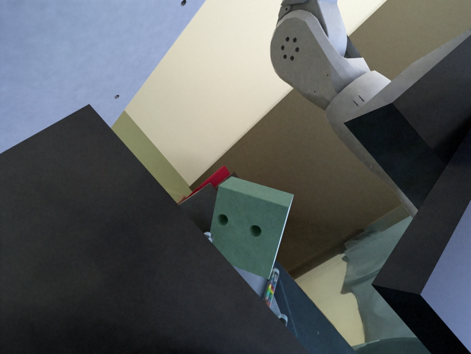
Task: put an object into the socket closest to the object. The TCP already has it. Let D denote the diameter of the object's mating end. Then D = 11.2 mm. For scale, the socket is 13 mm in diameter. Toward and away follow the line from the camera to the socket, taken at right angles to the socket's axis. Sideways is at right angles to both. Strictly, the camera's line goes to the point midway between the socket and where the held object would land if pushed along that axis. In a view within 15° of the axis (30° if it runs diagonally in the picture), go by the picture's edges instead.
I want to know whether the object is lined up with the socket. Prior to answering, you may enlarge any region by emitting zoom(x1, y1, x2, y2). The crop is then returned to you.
zoom(170, 180, 270, 280)
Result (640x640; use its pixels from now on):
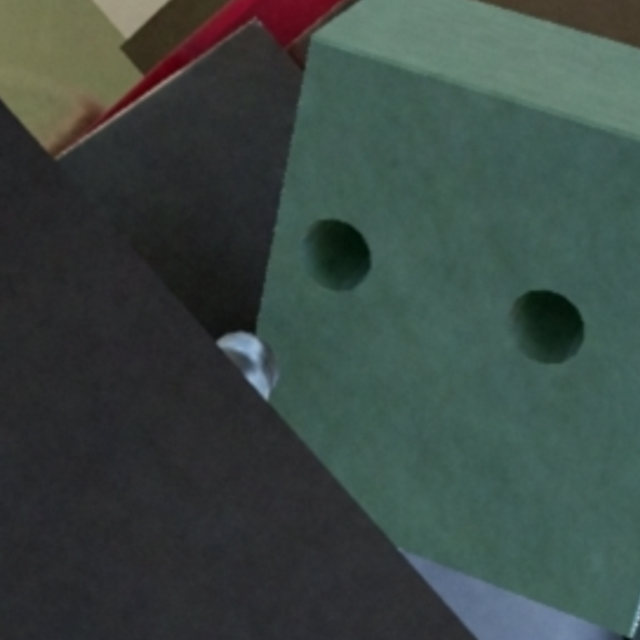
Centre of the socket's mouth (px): (334, 255)
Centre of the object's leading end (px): (243, 366)
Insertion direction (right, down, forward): [0.31, -0.23, 0.92]
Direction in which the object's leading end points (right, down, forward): [0.08, -0.10, 0.99]
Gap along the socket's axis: 29.4 mm
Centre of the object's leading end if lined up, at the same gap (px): (264, 330)
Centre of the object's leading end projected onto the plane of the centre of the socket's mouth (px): (315, 287)
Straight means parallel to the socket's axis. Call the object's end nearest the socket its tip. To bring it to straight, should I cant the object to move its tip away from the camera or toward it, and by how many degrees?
Tip toward the camera, 14.8°
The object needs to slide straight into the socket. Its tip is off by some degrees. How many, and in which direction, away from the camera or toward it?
14.8 degrees, away from the camera.
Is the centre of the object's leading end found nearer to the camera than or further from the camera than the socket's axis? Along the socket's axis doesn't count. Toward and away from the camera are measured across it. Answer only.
Further
